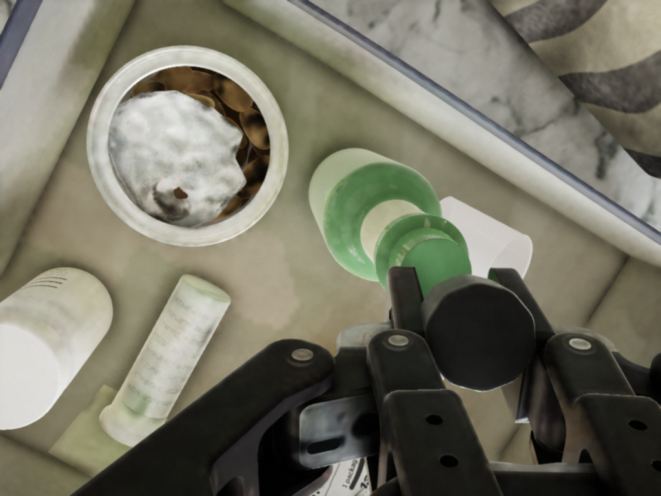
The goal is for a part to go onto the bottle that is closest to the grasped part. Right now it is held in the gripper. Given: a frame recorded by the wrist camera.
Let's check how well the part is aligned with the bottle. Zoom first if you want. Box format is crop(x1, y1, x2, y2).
crop(320, 160, 570, 410)
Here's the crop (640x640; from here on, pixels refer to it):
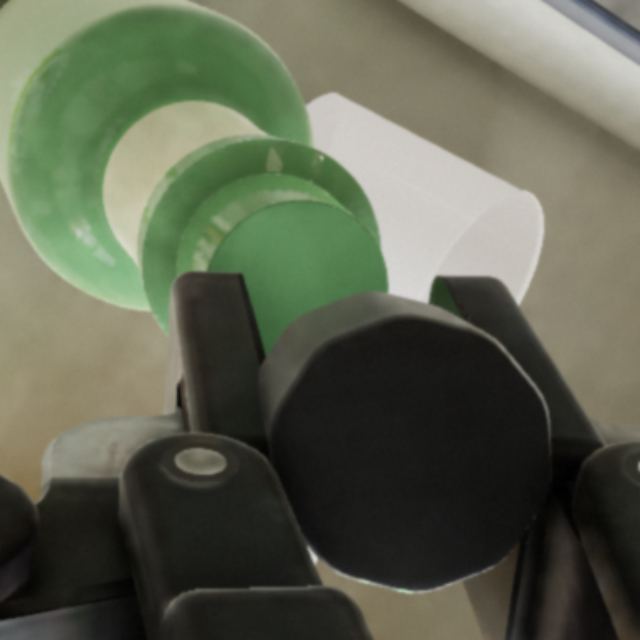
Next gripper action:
Tilt the part's rear end 6.6 degrees to the right and 6.4 degrees toward the bottom of the picture, pivoting on its leading end. Shift the part 1 mm to the right and 3 mm toward the top of the picture. Then slide it straight on.
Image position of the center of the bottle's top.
(296, 293)
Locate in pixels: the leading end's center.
(375, 418)
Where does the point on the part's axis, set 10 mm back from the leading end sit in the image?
(398, 445)
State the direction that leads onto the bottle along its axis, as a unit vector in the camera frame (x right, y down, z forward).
[-0.09, -0.21, 0.97]
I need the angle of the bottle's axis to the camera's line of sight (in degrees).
20.5 degrees
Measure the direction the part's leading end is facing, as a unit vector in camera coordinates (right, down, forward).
[0.02, -0.10, 0.99]
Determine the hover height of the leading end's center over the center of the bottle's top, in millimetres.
31 mm
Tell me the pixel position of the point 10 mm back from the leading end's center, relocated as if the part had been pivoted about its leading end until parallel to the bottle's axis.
(411, 458)
